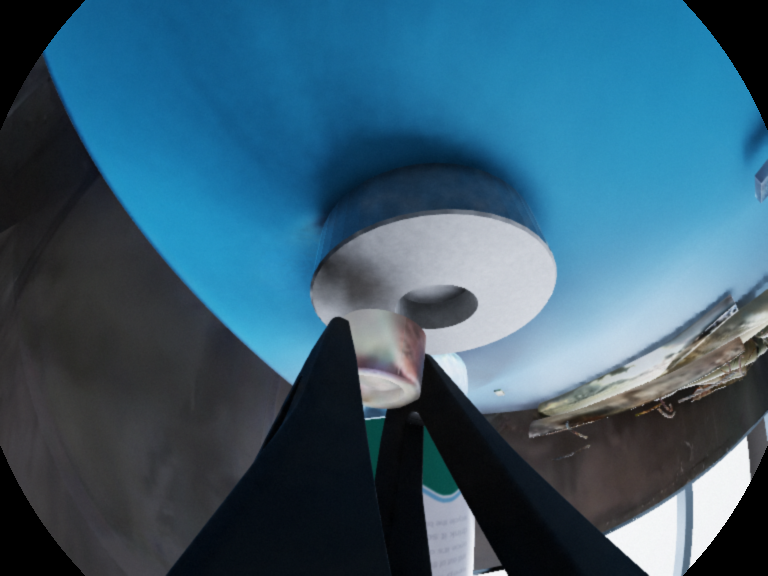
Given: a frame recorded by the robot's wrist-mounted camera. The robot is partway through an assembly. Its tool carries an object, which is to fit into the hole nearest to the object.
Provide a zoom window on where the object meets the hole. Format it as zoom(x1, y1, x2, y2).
zoom(220, 240, 520, 540)
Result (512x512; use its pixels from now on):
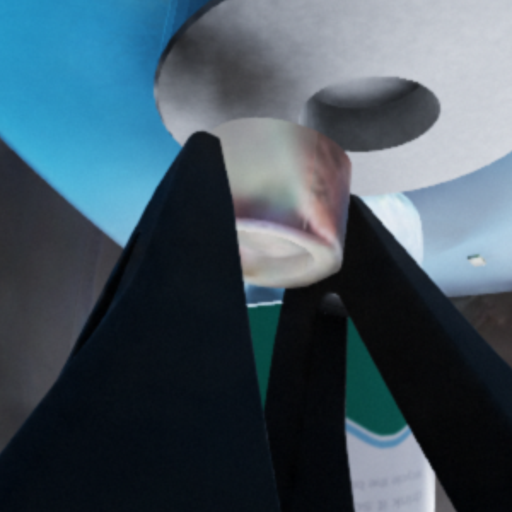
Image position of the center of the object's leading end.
[276, 163]
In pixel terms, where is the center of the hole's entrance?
[369, 118]
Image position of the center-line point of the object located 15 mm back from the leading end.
[258, 259]
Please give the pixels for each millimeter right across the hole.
6.3
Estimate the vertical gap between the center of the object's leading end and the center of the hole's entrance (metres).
0.0083 m
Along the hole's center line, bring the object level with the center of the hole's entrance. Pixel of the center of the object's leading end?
[277, 114]
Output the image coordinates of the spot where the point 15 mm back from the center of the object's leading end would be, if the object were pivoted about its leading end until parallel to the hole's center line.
[275, 264]
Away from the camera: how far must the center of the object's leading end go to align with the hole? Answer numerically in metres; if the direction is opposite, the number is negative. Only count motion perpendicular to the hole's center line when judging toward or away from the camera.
0.0025
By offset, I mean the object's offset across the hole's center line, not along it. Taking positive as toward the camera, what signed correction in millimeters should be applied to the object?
-2.5 mm
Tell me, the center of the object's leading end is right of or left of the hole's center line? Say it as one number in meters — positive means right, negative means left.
-0.0142
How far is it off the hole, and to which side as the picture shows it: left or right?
14.2 mm to the left
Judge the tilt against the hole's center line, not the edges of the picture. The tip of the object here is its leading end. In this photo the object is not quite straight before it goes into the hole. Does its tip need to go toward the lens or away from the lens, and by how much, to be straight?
Toward the lens, 6°
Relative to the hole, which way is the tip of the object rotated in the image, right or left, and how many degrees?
Right, 8 degrees
